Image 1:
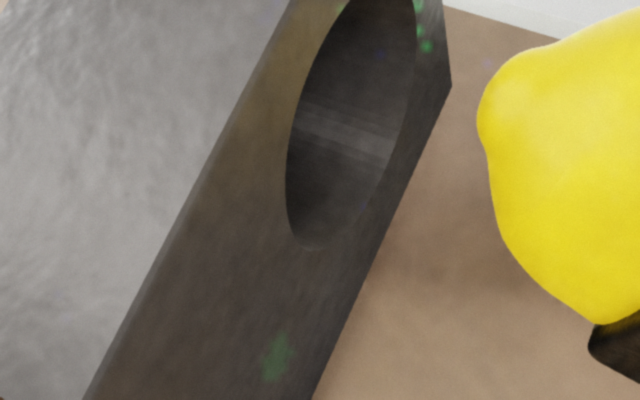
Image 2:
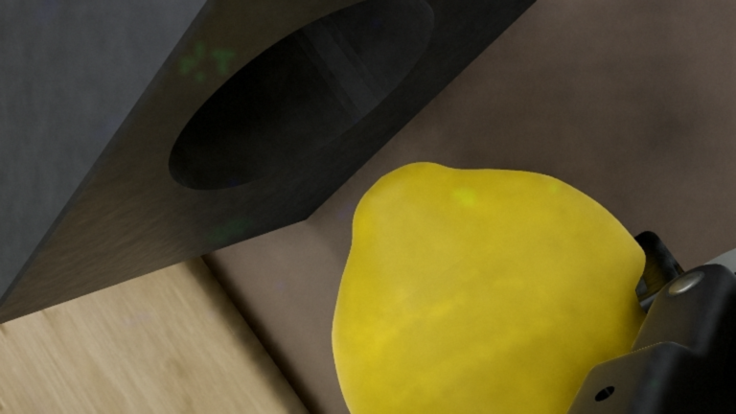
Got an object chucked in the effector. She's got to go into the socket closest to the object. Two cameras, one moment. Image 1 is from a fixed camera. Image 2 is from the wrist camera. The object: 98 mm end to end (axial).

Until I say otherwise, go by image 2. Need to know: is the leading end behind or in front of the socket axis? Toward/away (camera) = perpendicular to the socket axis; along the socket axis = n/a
In front
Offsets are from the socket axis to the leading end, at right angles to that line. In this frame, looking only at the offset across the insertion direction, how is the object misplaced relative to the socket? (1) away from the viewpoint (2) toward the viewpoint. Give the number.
2
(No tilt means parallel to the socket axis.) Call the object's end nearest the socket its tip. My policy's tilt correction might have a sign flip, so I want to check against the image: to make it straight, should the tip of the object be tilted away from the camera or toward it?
The tip should be tilted away from the camera.
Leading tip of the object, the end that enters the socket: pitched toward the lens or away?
Toward the lens
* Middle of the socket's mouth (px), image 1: (359, 124)
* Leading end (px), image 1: (486, 85)
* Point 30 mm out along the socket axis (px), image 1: (481, 165)
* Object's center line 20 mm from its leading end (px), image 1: (577, 132)
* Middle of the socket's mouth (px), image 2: (308, 103)
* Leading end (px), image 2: (382, 176)
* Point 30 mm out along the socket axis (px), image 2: (385, 214)
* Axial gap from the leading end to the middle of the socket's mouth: 26 mm
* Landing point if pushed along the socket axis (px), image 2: (306, 68)
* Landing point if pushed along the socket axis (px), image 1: (371, 52)
